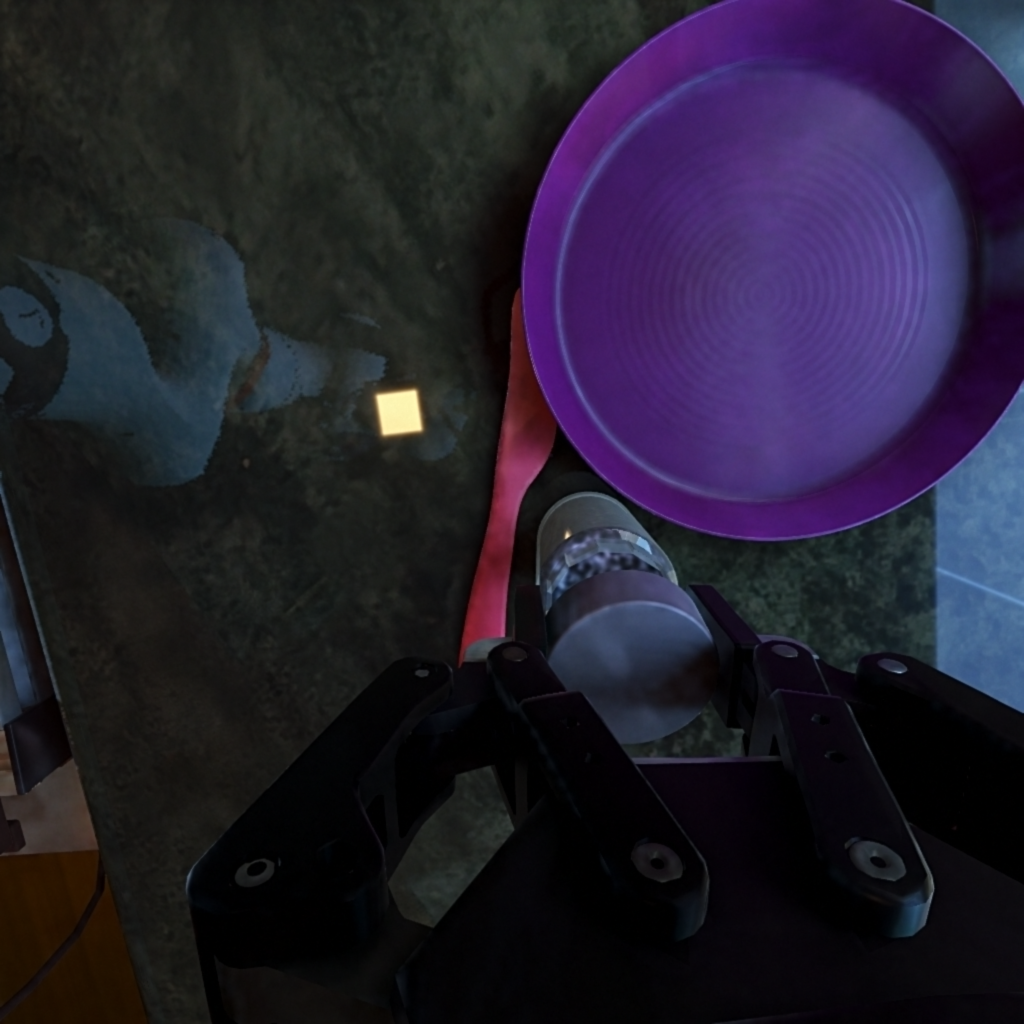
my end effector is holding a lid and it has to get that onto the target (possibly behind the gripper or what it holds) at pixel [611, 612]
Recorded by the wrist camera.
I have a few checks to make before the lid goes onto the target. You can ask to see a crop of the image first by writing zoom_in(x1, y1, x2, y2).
zoom_in(470, 440, 740, 710)
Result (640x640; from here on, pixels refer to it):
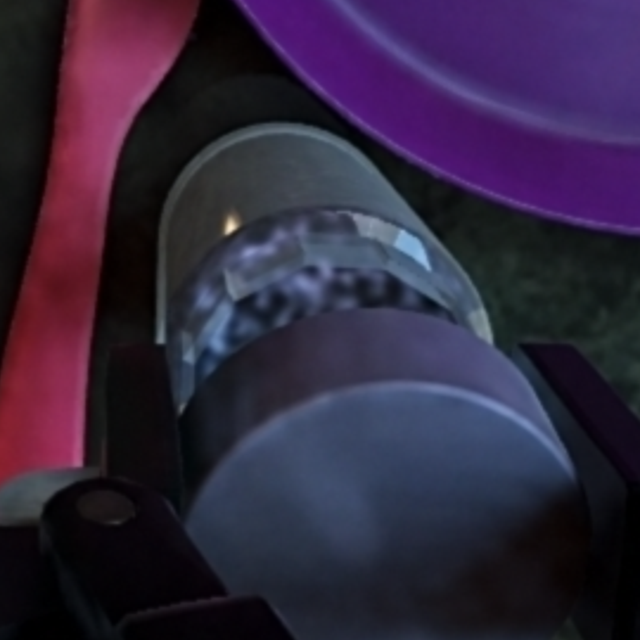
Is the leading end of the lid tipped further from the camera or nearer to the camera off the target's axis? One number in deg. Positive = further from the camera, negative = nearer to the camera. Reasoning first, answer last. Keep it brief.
If it were straight, the lid would be seen about 23° from end-on
It's seen about 37° from end-on
Its back end leans 37 - 23 = 14° further from the camera, so its leading end points nearer to the camera
Final answer: -14
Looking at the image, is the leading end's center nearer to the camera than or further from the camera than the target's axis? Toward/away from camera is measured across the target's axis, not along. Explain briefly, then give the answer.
Leading end at x=355, y=475, target at x=336, y=408
Gap along the axis ≈ 7.7 mm
Pushed straight on, it lands at x=346, y=450
Its miss has a component of 43.4 px further from the camera
Scale that way ≈ 8.25 px/mm
Offset = 43.4 / 8.25 = 5.3 mm
Final answer: Further
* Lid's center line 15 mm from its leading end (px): x=381, y=565
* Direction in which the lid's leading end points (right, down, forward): [-0.01, -0.40, 0.92]
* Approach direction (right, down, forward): [0.05, -0.17, 0.98]
